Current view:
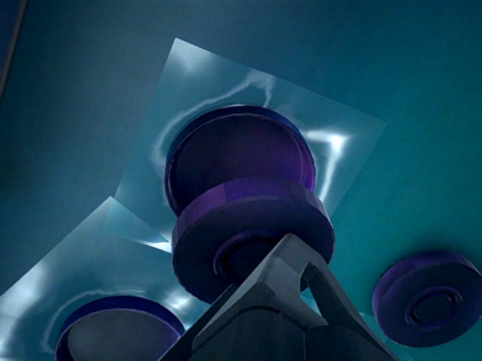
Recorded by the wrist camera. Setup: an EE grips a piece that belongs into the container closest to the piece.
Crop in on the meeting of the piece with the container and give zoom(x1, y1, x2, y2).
zoom(100, 40, 380, 320)
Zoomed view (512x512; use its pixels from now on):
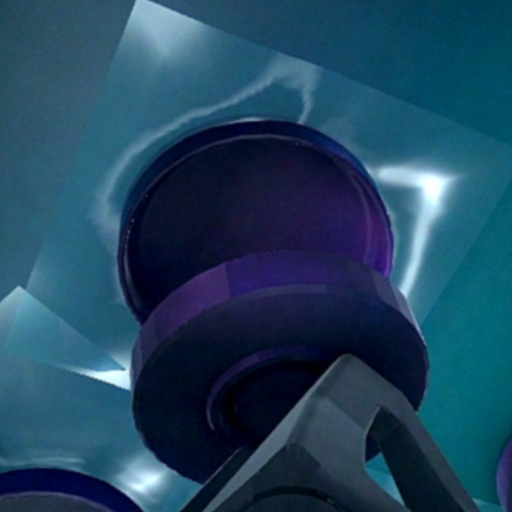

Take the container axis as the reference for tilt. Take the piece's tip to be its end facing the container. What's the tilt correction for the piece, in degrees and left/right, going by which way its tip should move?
1.8° right

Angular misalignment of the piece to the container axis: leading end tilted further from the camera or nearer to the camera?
Nearer

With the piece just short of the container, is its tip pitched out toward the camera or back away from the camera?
Out toward the camera
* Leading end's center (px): [273, 354]
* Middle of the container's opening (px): [257, 263]
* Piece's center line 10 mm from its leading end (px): [282, 393]
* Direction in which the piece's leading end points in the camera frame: [-0.15, -0.64, 0.76]
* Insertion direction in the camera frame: [-0.09, -0.49, 0.87]
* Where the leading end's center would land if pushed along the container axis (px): [257, 262]
